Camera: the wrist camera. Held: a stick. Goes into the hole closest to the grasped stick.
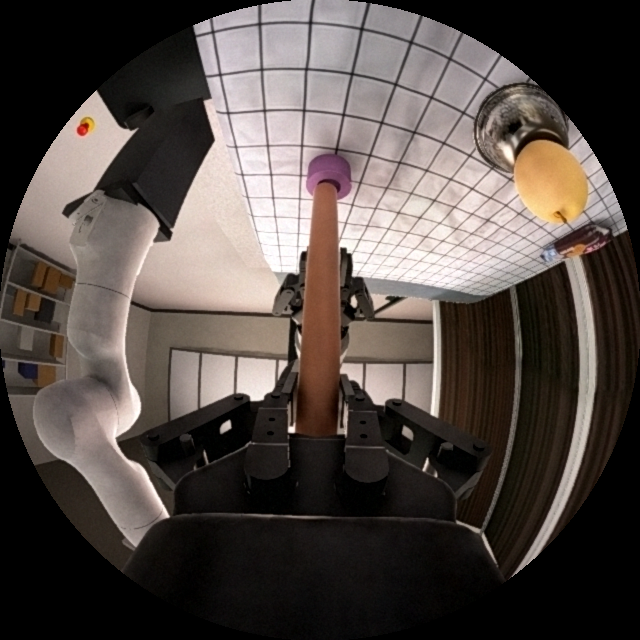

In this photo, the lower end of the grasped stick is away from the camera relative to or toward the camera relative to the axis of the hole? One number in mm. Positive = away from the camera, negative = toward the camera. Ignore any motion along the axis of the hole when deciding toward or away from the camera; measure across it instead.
-2.1
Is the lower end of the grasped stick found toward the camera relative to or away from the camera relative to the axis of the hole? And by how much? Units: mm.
2.1 mm toward
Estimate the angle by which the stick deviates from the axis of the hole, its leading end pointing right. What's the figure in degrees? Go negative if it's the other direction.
0
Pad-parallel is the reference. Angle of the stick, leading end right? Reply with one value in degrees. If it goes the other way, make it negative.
0
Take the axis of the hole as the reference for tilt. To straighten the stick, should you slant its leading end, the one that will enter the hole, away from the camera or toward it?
toward
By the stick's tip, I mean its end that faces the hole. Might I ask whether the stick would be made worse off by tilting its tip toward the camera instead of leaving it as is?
No
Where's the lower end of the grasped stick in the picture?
(325, 191)
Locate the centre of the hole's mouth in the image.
(328, 187)
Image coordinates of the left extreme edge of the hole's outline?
(316, 186)
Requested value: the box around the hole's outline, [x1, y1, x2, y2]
[316, 178, 340, 195]
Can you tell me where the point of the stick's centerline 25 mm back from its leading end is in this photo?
(324, 203)
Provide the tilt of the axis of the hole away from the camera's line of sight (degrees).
45
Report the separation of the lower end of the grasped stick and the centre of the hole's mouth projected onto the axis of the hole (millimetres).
9.6
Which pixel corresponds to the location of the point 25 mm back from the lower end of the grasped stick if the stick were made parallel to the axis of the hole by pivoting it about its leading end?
(324, 207)
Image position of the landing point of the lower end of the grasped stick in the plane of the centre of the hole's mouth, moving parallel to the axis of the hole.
(325, 185)
